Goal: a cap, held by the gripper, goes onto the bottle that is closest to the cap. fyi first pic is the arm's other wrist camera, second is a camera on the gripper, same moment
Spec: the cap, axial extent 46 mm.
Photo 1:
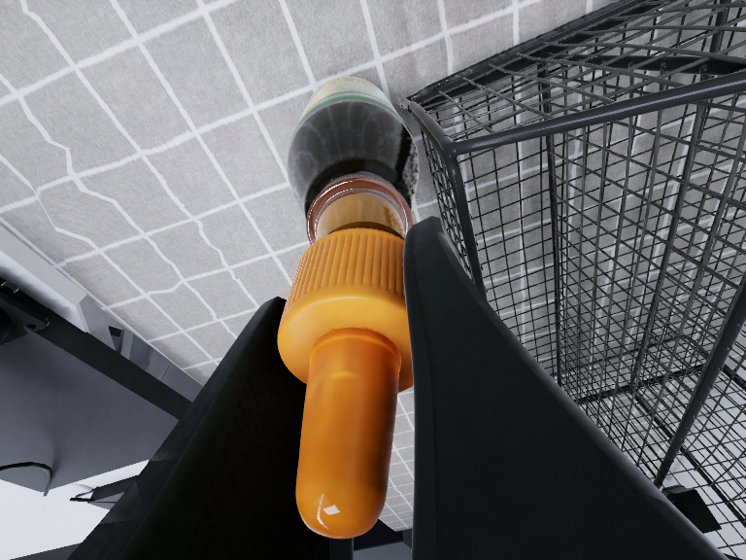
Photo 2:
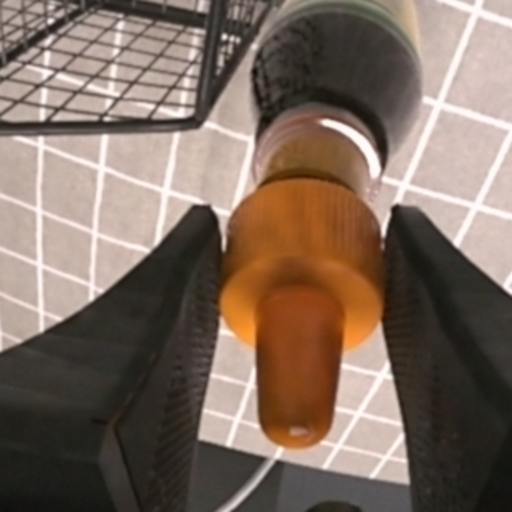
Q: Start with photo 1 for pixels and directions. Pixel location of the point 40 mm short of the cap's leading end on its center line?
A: (343, 477)
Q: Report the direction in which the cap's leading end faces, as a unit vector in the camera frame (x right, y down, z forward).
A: [0.04, -0.61, 0.79]
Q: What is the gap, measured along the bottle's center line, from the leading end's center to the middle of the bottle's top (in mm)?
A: 8.2 mm
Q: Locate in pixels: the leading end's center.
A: (363, 287)
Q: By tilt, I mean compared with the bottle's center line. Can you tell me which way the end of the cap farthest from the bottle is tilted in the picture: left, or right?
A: Left
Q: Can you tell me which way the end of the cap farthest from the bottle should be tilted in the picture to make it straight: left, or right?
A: Right
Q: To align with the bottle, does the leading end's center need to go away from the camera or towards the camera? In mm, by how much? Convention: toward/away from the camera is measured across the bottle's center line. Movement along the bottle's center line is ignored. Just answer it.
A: towards, 0.4 mm
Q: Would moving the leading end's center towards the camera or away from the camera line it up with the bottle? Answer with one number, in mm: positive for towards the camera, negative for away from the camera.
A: 0.4
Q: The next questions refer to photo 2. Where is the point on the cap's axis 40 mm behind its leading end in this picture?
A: (294, 410)
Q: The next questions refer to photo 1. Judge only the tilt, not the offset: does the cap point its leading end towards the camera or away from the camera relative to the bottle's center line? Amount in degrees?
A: away, 0.7 deg
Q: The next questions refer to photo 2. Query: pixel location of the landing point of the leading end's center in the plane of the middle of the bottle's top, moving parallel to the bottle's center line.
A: (308, 217)
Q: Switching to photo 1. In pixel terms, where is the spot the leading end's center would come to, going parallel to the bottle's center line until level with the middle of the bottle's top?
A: (361, 267)
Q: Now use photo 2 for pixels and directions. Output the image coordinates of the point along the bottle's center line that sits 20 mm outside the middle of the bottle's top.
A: (292, 279)
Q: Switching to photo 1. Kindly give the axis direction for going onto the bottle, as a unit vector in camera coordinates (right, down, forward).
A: [-0.08, -0.61, 0.79]
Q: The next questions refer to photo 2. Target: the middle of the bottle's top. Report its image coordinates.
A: (306, 217)
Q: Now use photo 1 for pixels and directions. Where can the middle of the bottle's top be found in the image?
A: (363, 266)
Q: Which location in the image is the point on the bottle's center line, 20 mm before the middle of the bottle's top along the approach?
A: (368, 323)
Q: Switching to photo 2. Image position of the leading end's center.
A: (303, 240)
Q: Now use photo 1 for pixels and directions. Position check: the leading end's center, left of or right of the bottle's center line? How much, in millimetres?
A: left, 0.4 mm
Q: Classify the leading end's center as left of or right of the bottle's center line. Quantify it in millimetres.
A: left, 0.4 mm
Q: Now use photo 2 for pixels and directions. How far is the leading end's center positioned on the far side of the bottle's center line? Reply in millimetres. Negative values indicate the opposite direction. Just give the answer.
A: -0.2
